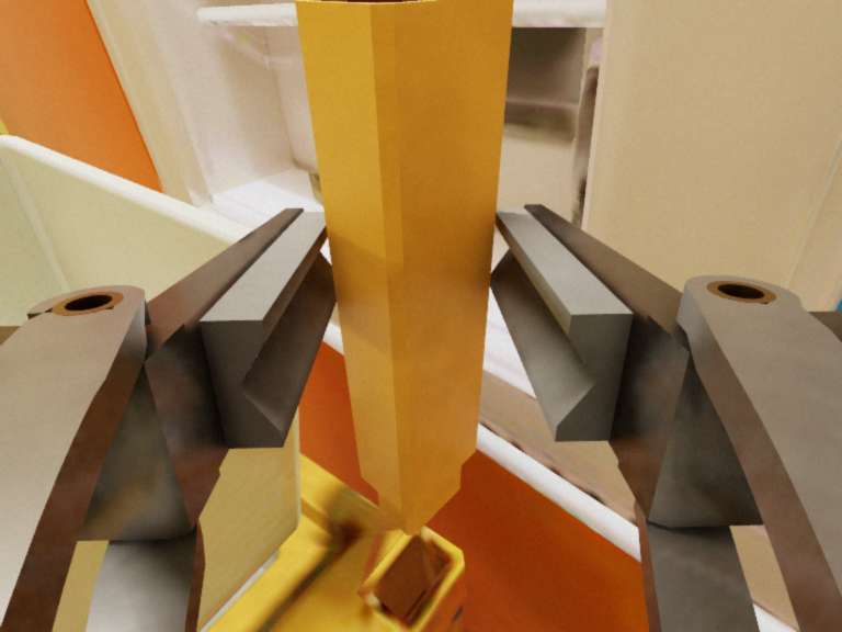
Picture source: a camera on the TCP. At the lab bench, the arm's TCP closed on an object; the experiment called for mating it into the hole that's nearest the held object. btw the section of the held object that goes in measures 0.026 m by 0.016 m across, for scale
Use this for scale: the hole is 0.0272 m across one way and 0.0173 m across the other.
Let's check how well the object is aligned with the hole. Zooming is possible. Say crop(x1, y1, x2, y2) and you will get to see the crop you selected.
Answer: crop(170, 132, 670, 632)
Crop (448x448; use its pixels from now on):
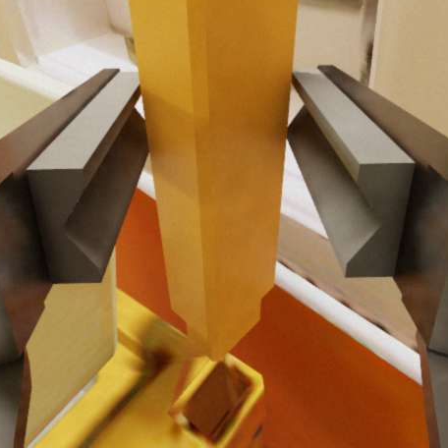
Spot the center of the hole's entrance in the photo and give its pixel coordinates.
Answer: (215, 396)
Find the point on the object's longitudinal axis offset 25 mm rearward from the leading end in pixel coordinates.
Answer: (223, 283)
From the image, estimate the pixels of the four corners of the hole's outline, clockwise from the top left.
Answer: (220, 358), (252, 381), (210, 439), (177, 411)
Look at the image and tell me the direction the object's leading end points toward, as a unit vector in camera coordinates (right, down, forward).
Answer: [0.01, 0.81, 0.59]
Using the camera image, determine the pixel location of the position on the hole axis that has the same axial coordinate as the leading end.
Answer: (206, 348)
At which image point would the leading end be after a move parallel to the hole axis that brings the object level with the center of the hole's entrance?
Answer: (231, 374)
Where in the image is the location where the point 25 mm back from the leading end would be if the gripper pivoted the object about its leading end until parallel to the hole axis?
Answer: (218, 283)
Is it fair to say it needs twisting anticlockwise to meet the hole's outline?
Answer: Yes
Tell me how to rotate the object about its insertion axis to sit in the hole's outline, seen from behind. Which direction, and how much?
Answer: Counterclockwise, 5 degrees
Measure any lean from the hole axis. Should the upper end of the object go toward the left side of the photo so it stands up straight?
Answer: Yes
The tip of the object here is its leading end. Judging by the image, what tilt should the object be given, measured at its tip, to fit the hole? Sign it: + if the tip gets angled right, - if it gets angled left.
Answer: 4°
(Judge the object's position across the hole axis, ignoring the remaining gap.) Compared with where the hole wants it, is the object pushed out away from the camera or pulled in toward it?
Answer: Pushed out
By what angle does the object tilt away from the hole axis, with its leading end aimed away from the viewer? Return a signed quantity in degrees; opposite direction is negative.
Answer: +2
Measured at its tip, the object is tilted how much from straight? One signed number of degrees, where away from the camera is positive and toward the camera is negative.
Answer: +2°
